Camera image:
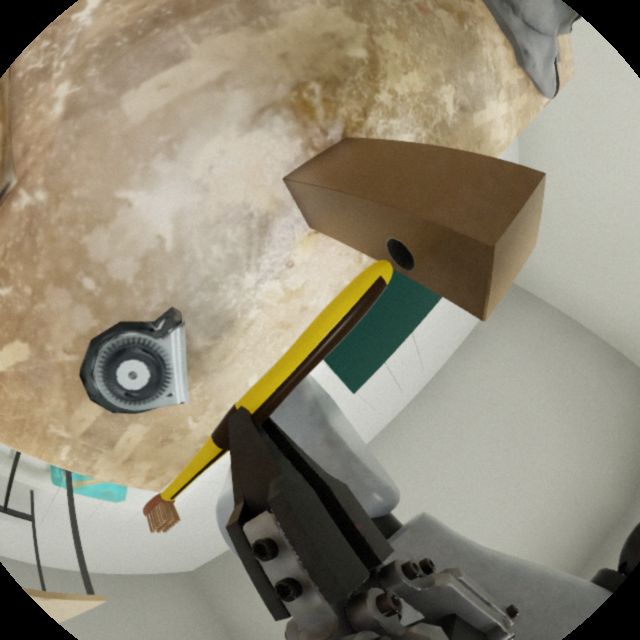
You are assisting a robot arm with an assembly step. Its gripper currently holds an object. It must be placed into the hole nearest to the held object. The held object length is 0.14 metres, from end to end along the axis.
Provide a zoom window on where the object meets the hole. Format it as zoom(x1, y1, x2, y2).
zoom(300, 200, 440, 340)
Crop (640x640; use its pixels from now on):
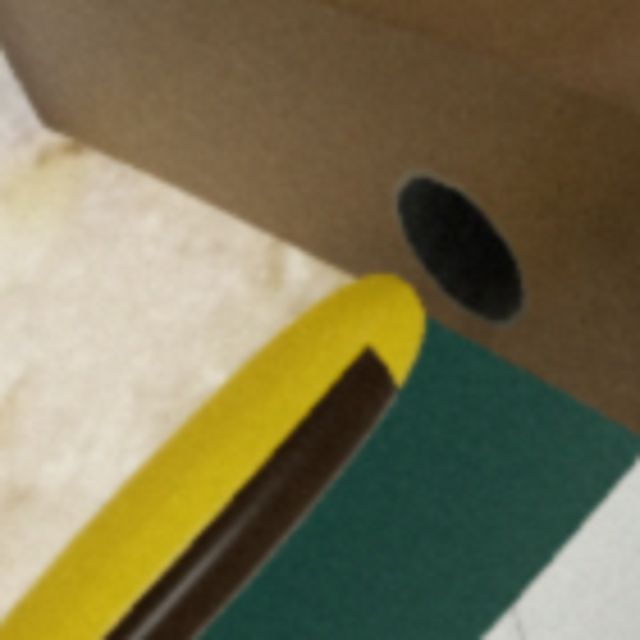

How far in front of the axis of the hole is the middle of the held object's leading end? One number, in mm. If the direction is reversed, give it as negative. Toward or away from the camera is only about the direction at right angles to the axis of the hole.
0

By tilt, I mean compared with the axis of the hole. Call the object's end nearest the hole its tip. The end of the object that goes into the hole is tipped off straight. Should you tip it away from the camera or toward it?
away

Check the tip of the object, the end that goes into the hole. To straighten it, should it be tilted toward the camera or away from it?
Away from it

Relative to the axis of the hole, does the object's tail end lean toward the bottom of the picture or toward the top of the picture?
Down

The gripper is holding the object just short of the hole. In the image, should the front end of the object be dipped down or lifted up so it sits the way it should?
down

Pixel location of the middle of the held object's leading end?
(408, 293)

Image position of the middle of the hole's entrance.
(459, 251)

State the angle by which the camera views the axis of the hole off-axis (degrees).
61.8°

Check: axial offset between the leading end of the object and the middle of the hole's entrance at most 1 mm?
No

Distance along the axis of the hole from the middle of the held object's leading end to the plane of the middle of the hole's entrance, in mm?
5 mm
